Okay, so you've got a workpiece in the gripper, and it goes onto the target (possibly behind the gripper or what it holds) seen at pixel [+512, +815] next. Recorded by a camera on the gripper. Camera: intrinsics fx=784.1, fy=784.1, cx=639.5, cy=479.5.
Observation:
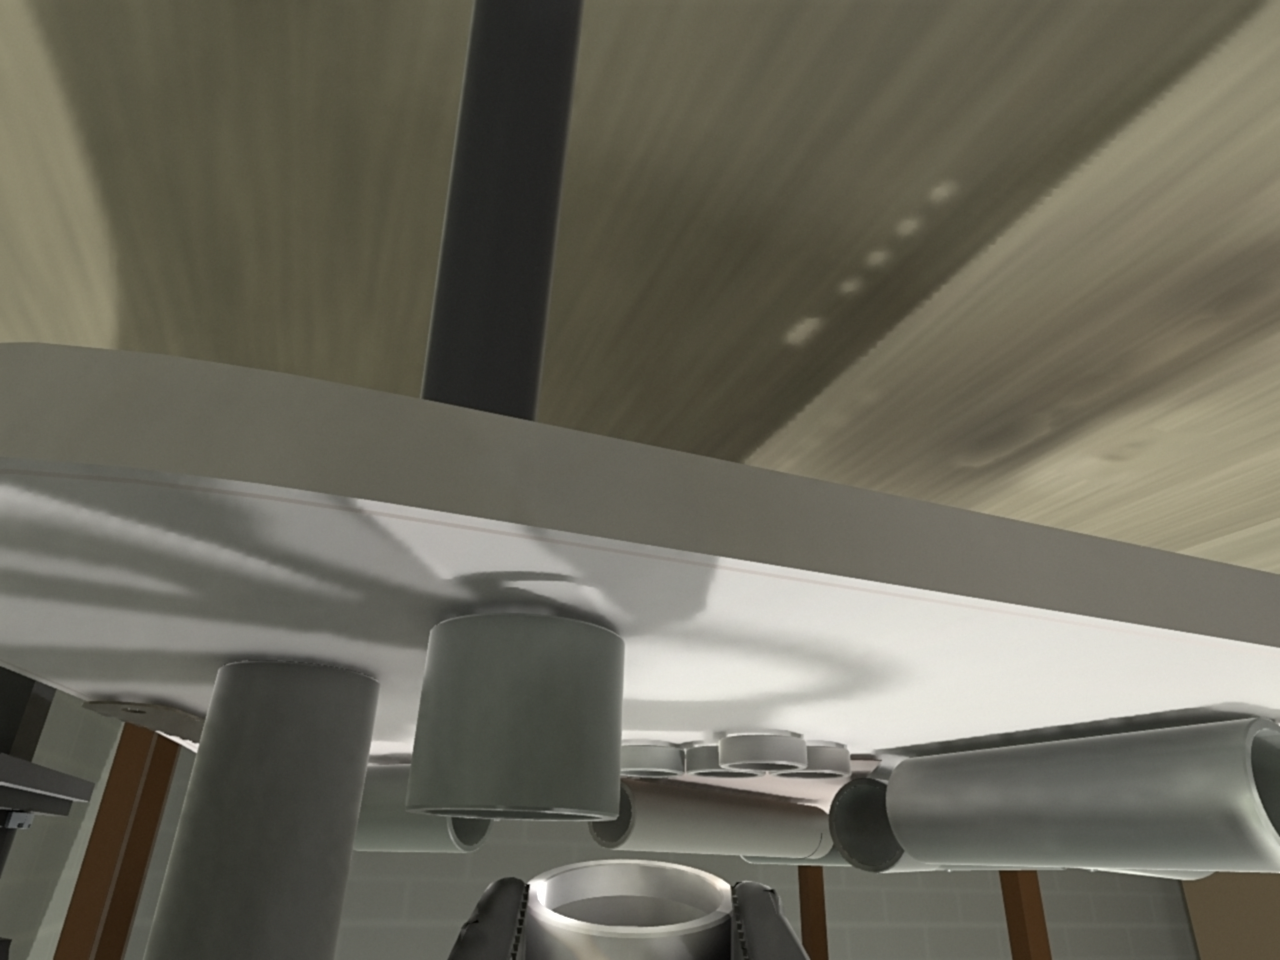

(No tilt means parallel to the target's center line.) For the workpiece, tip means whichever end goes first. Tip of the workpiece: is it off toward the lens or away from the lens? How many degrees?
Toward the lens, 15.6°

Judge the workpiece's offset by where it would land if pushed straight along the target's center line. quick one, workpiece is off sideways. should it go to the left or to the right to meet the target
to the left

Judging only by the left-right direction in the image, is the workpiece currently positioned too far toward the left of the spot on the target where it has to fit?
No

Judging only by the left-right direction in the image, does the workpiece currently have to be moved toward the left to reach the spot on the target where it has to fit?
Yes
